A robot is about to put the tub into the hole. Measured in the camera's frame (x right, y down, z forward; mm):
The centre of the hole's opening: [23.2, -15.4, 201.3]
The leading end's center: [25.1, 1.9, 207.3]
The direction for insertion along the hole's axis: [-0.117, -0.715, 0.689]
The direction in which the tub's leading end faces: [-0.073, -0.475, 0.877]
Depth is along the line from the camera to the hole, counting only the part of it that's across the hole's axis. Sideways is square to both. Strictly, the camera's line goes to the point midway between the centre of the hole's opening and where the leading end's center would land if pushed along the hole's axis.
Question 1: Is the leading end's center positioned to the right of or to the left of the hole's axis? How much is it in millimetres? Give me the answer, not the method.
3.7 mm left
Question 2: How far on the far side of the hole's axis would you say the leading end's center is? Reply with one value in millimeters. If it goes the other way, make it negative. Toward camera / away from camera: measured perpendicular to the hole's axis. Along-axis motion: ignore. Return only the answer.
15.9
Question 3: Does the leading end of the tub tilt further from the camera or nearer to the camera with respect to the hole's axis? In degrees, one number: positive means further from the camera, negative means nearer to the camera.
17
